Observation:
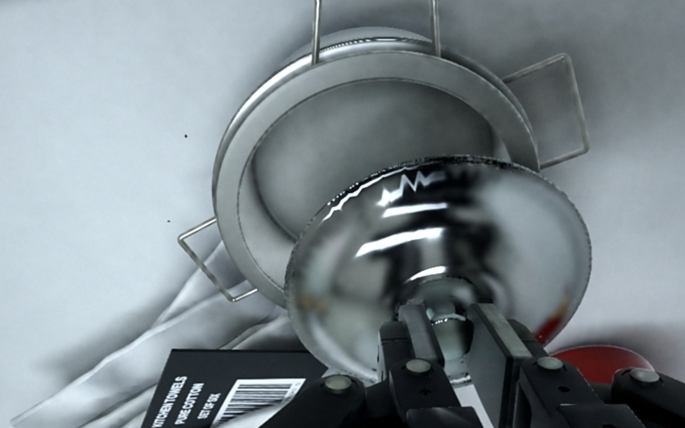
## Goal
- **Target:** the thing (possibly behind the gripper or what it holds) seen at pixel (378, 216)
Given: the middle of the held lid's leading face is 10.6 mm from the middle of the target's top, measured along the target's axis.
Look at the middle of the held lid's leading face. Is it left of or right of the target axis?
right

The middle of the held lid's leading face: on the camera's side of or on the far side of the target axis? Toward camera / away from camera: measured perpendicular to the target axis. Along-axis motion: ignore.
far side

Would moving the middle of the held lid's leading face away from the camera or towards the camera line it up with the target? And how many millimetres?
26 mm towards
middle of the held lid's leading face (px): (436, 292)
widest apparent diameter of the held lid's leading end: 311 px
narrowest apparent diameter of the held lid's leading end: 231 px
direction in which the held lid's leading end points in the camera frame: [-0.04, -0.64, 0.77]
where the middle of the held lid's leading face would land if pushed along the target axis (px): (430, 271)
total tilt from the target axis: 1°
